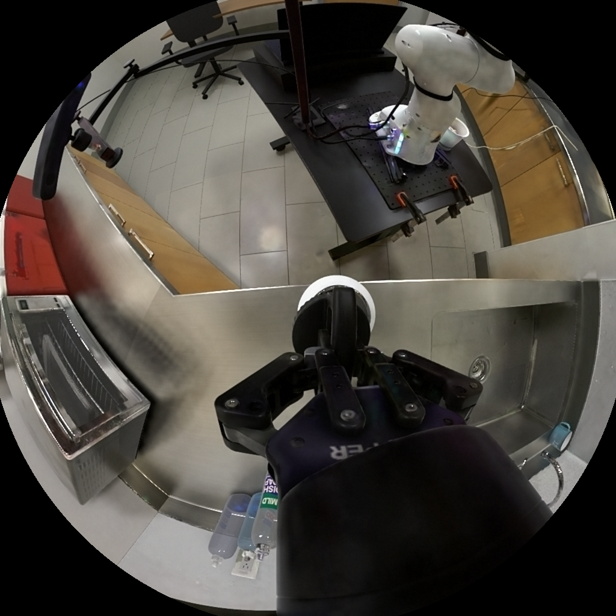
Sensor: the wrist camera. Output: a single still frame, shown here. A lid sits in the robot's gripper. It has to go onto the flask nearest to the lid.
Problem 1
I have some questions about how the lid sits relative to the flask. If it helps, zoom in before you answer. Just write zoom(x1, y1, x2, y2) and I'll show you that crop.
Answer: zoom(250, 240, 390, 380)
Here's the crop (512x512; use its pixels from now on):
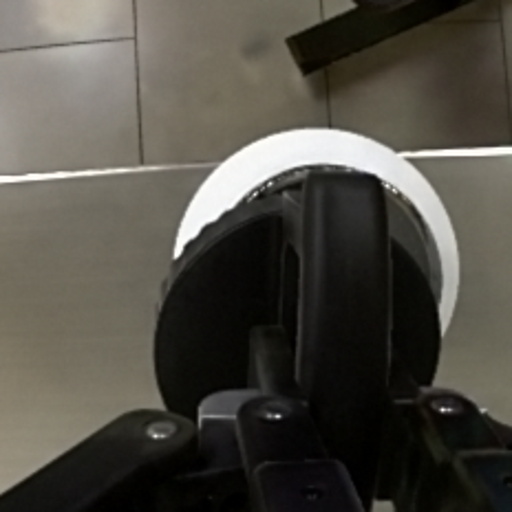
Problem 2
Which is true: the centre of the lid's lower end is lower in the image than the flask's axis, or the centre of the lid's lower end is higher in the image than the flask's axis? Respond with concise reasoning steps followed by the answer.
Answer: Leading end at [288, 326], flask at [327, 283]
Gap along the axis ≈ 8.2 mm
Pushed straight on, it lands at [287, 322]
Its miss has a component of 38.6 px toward the bottom of the picture
Scale that way ≈ 3.73 px/mm
Offset = 38.6 / 3.73 = 10.3 mm
Answer: Lower
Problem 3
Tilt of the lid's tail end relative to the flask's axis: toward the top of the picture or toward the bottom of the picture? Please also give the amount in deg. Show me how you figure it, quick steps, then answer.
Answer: Leading end at [288, 326]
50 mm back along its center line: [330, 401]
If it were straight, that would be at [298, 362]
The difference has a component of 39.5 px toward the bottom of the picture
At about 4.95 px/mm, that's 39.5 / 4.95 = 8.0 mm
Its tail end leans asin(8.0 / 50) = 9° that way, so its leading end points toward the top of the picture
Answer: Down, 9°
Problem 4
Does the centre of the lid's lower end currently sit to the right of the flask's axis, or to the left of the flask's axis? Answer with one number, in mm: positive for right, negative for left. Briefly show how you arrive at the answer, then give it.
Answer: Leading end at [288, 326], flask at [327, 283]
Gap along the axis ≈ 8.2 mm
Pushed straight on, it lands at [287, 322]
Its miss has a component of 40.0 px left
Scale that way ≈ 3.76 px/mm
Offset = 40.0 / 3.76 = 10.6 mm
Answer: -10.6
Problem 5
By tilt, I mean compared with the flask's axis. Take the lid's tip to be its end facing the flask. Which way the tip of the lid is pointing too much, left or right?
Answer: It points too much to the left.
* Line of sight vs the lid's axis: 20°
